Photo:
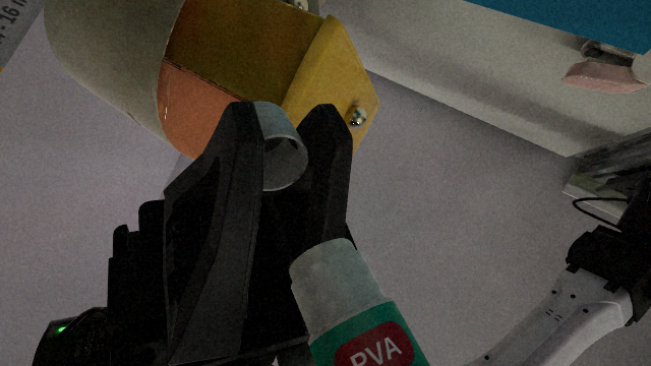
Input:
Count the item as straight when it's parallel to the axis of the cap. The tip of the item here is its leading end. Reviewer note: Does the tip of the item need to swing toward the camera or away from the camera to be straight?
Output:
The tip needs to swing 15° away from the camera.
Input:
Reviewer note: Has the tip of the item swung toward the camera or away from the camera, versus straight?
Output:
The tip has swung 15° toward the camera.
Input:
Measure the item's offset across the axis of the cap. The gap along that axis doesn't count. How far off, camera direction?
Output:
5.1 mm too far from the camera.
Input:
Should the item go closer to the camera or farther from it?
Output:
Closer
